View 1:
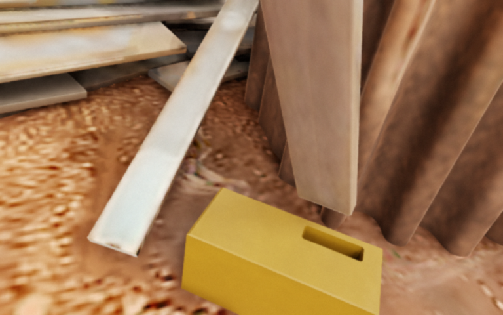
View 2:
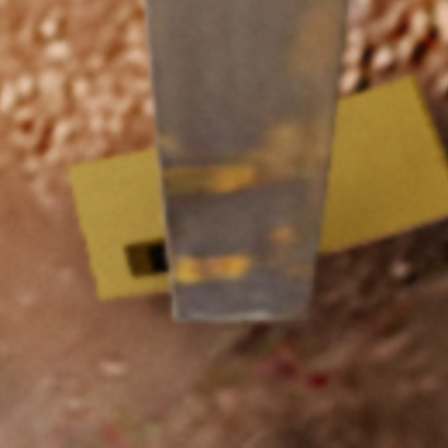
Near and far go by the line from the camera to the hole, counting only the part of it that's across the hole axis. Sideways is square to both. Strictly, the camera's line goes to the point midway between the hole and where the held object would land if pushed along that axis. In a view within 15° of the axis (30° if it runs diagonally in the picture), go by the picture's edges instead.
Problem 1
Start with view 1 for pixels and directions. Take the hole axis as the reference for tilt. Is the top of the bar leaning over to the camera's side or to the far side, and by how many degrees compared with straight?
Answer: To the camera's side, 23 degrees.

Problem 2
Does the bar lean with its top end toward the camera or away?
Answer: toward

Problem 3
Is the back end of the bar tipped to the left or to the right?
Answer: left

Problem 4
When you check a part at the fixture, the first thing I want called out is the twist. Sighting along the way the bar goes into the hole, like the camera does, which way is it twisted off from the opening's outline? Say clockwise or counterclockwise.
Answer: clockwise

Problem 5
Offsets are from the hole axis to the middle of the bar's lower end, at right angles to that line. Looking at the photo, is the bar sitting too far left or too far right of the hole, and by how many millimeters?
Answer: Too far left, 8 mm

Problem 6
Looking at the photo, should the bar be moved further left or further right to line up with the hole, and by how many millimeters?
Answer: Further right, 8 mm

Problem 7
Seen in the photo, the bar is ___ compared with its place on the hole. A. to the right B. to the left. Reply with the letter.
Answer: B

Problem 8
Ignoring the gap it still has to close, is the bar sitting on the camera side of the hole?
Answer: No

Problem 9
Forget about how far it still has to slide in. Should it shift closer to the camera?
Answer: Yes
